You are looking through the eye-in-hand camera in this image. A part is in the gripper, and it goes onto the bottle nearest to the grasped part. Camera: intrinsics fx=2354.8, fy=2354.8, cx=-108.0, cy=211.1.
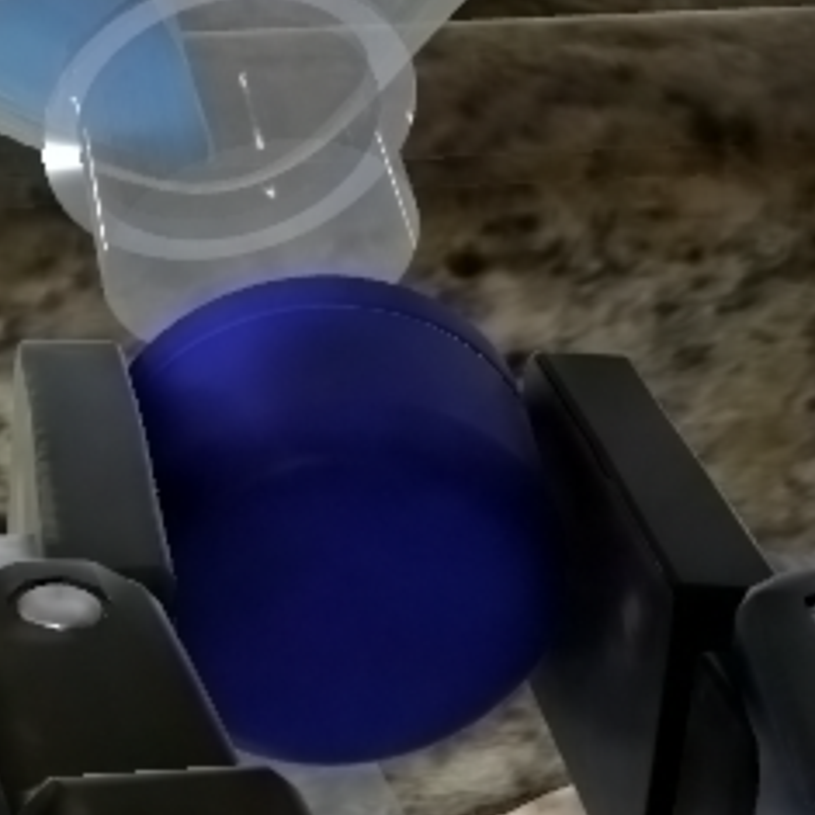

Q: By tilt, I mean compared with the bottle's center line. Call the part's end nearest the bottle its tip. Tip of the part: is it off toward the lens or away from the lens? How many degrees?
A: Away from the lens, 17.8°
